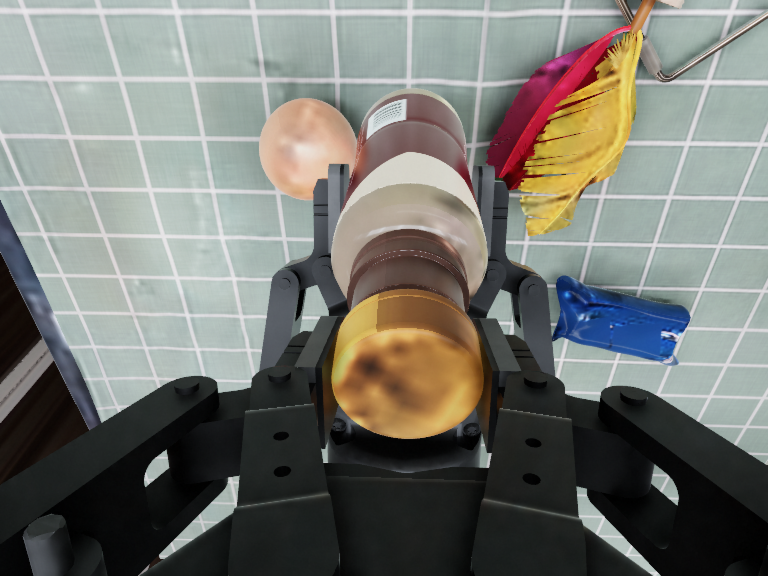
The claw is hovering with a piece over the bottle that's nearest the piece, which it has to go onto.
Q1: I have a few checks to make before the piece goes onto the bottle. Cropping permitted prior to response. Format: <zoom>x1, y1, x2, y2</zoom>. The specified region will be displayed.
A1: <zoom>340, 230, 590, 480</zoom>
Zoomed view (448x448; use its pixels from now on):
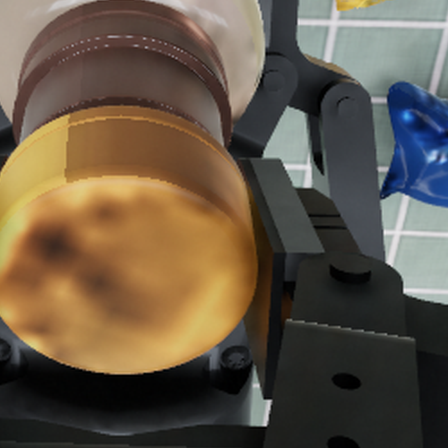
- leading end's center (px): (120, 211)
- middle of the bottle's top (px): (120, 184)
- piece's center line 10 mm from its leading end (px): (120, 254)
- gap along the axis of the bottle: 6.1 mm
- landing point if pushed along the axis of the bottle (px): (120, 186)
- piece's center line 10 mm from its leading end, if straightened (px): (120, 256)
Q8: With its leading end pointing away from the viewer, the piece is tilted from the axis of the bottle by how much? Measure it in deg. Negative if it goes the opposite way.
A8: 2
